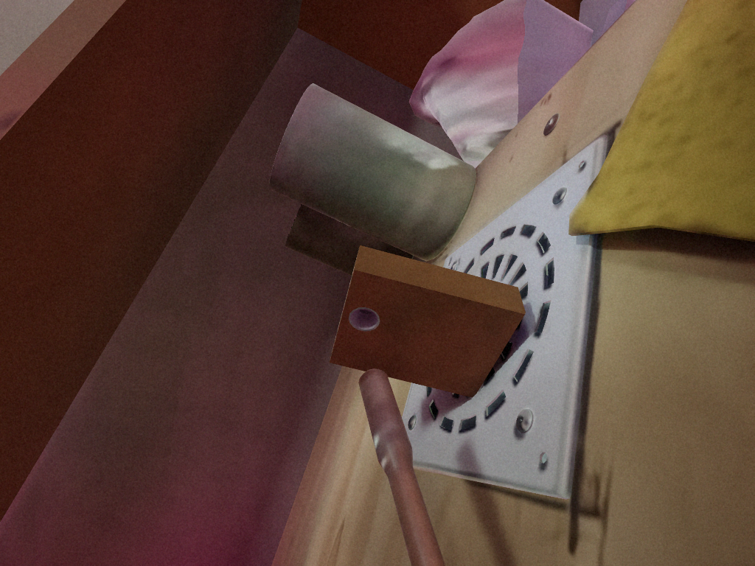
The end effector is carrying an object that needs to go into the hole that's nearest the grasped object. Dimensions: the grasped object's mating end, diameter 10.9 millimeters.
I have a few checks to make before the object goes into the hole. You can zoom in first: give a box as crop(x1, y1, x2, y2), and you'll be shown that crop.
crop(290, 250, 490, 450)
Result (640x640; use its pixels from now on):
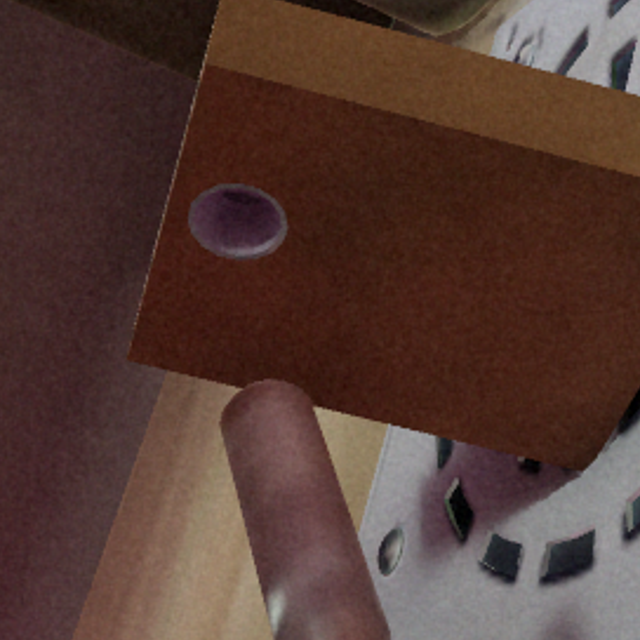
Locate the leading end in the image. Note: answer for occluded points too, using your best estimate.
(264, 411)
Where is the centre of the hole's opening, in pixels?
(237, 222)
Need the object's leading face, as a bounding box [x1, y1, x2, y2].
[218, 375, 310, 446]
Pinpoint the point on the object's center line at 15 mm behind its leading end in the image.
(293, 507)
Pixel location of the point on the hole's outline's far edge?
(233, 255)
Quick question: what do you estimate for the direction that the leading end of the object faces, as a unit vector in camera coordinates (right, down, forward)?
[-0.21, -0.50, 0.84]
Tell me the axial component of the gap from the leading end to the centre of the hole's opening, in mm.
28.9
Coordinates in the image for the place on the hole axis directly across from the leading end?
(207, 385)
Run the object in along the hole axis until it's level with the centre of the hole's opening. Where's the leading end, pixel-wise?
(286, 246)
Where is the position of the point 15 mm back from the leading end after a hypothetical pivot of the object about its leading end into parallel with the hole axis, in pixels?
(250, 518)
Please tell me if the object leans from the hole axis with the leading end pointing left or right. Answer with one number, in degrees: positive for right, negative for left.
-17
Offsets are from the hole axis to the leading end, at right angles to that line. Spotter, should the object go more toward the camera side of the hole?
Yes
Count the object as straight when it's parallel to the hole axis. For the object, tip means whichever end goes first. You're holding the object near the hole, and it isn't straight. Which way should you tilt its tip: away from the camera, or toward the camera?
toward
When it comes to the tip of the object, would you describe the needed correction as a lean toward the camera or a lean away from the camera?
Toward
